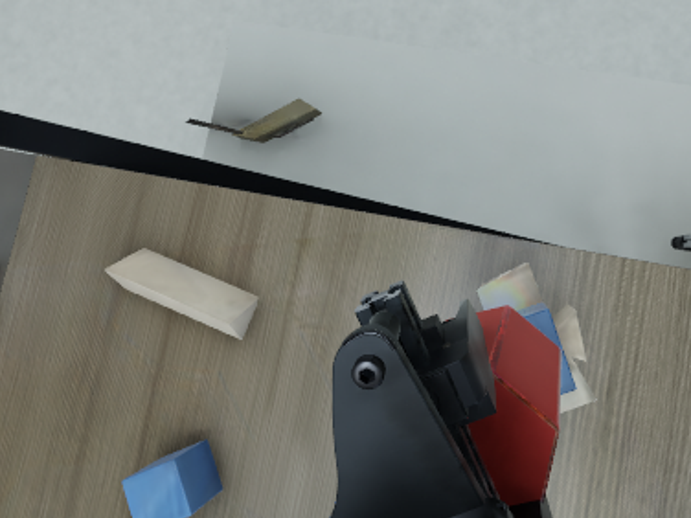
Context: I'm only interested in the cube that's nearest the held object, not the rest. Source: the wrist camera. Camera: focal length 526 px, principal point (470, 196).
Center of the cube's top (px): (522, 362)
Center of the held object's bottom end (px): (496, 365)
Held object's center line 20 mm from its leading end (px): (487, 401)
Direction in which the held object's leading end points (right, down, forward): [0.18, -0.21, 0.96]
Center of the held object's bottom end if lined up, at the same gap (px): (523, 372)
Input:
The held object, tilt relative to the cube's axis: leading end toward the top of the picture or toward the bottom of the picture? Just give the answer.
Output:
Up
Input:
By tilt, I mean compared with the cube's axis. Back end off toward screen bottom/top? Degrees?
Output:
Toward screen bottom, 18°
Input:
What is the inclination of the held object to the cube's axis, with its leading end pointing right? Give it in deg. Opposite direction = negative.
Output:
6
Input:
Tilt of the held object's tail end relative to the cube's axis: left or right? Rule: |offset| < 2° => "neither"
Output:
Left
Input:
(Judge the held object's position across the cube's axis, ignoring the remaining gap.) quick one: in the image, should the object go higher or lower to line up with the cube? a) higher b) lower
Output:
b
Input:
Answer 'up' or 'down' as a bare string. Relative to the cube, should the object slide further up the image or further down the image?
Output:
down
